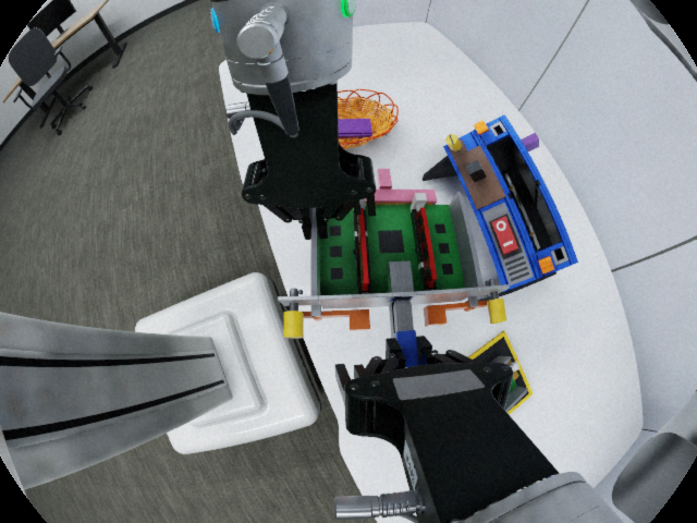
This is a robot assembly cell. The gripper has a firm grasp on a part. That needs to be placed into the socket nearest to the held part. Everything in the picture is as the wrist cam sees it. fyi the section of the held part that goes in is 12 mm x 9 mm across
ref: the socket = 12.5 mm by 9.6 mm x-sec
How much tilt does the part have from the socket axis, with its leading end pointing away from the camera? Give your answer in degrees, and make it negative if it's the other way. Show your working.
If it were straight, the part would be seen about 79° from end-on
It's seen about 77° from end-on
Its back end leans 79 - 77 = 2° nearer to the camera, so its leading end points further from the camera
Answer: 2
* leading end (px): (401, 301)
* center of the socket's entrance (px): (401, 298)
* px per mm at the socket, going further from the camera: 0.3
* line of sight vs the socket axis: 78°
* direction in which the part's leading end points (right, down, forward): [-0.04, -0.93, 0.37]
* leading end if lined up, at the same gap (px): (402, 302)
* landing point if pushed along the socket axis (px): (401, 297)
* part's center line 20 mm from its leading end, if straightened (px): (404, 327)
